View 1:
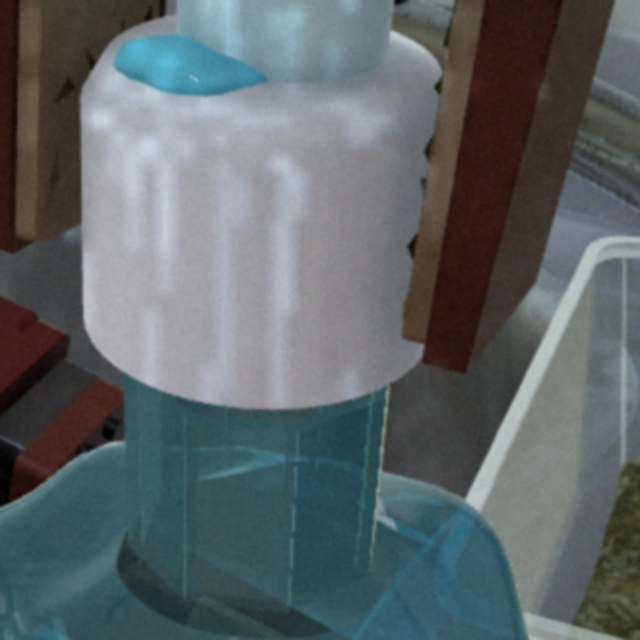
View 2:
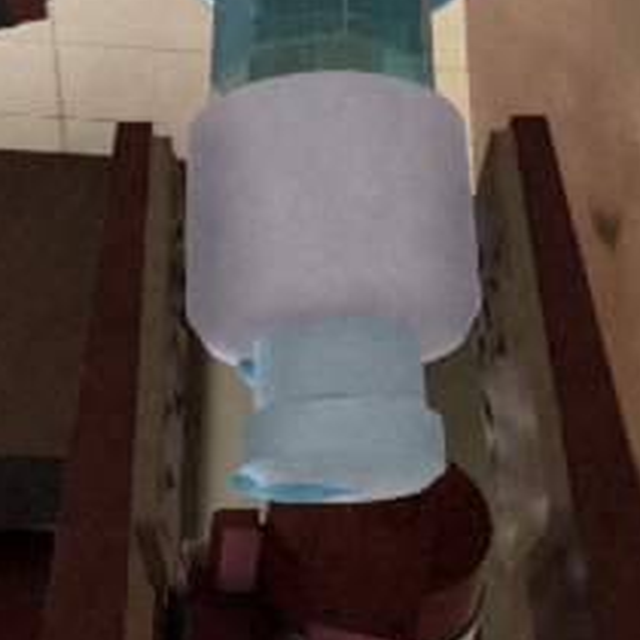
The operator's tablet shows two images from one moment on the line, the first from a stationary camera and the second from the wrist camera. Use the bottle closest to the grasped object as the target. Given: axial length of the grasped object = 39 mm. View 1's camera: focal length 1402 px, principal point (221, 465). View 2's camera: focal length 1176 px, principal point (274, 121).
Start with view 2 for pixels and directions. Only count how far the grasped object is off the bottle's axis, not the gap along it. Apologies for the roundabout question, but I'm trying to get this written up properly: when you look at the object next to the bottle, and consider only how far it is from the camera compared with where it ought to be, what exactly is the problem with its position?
It's too far from the camera
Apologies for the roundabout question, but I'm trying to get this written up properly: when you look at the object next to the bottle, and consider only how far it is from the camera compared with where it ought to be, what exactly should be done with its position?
Move it closer to the camera
